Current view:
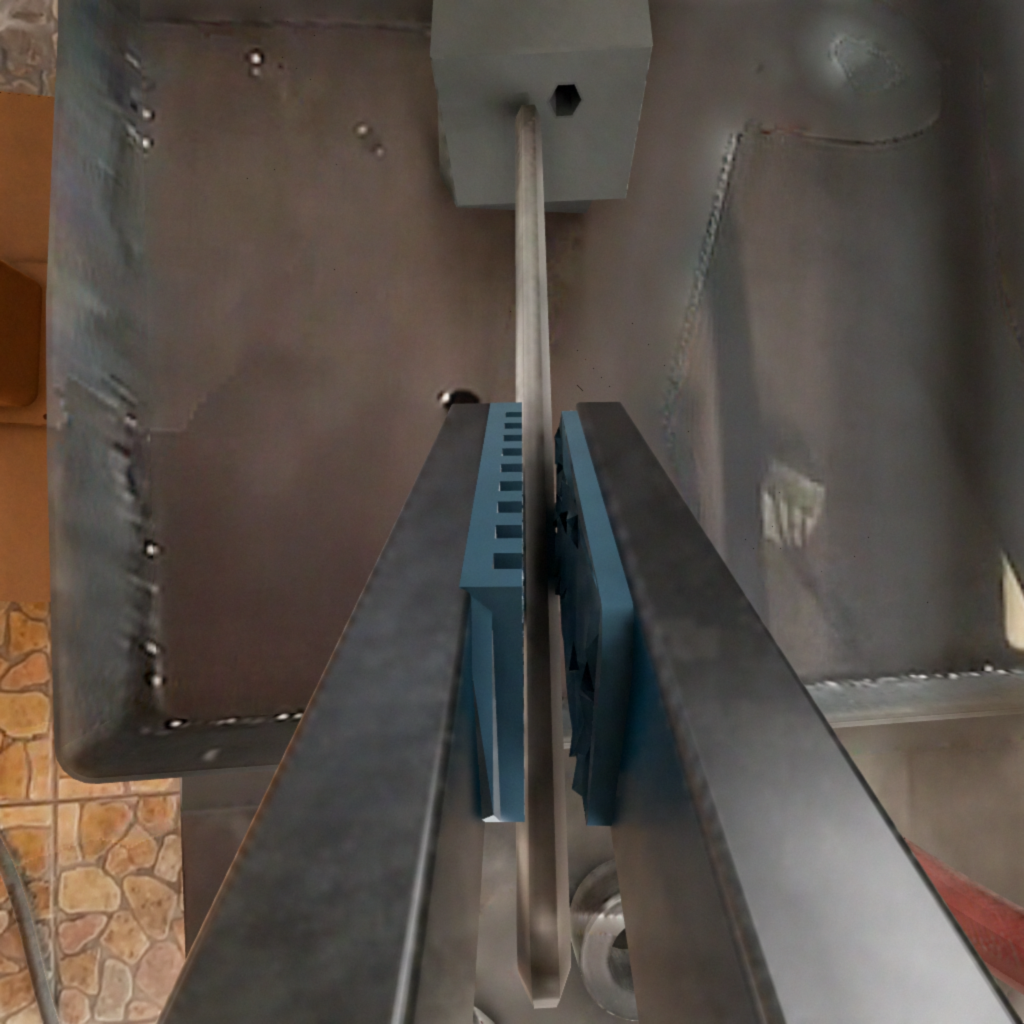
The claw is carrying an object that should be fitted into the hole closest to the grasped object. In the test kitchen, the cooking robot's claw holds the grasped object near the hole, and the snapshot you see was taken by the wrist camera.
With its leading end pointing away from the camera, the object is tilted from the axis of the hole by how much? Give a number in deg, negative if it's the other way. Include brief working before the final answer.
Leading end at (528, 117)
50 mm back along its center line: (531, 278)
If it were straight, that would be at (531, 309)
The difference has a component of 28.3 px nearer to the camera
At about 3.62 px/mm, that's 28.3 / 3.62 = 7.8 mm
Its rear end leans asin(7.8 / 50) = 9° that way, so its leading end points further from the camera
Answer: 9
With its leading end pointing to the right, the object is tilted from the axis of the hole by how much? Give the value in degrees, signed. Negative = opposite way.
-1
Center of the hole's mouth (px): (565, 100)
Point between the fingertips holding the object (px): (536, 487)
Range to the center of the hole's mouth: 15.3 cm
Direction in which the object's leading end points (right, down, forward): [0.00, -0.90, 0.45]
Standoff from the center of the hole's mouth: 4.1 mm
